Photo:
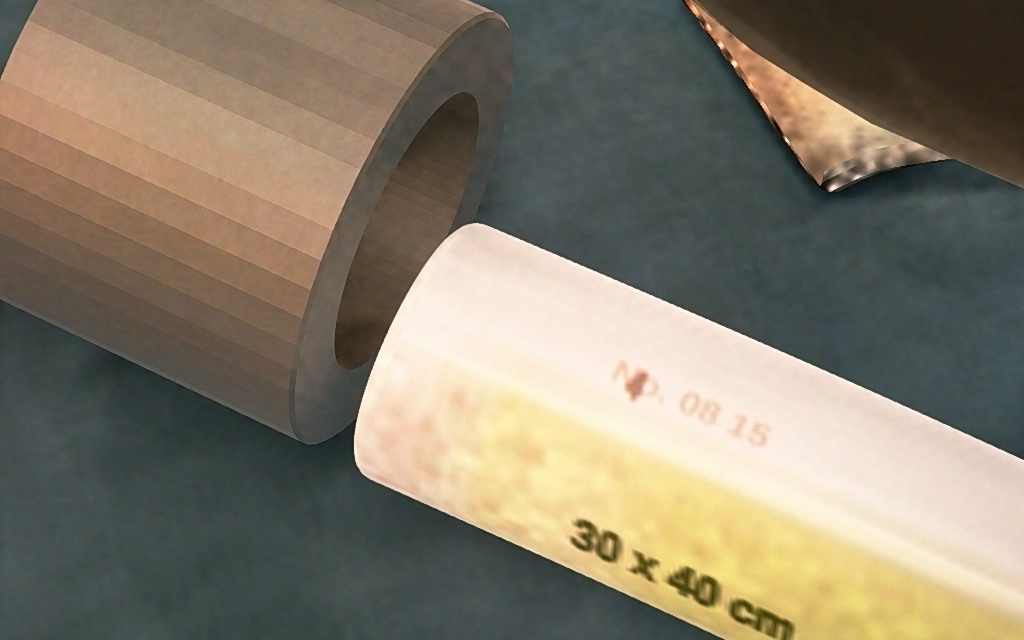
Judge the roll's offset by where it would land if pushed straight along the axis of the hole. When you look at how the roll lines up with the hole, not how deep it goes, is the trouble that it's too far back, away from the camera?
No

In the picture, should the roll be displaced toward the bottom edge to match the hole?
No
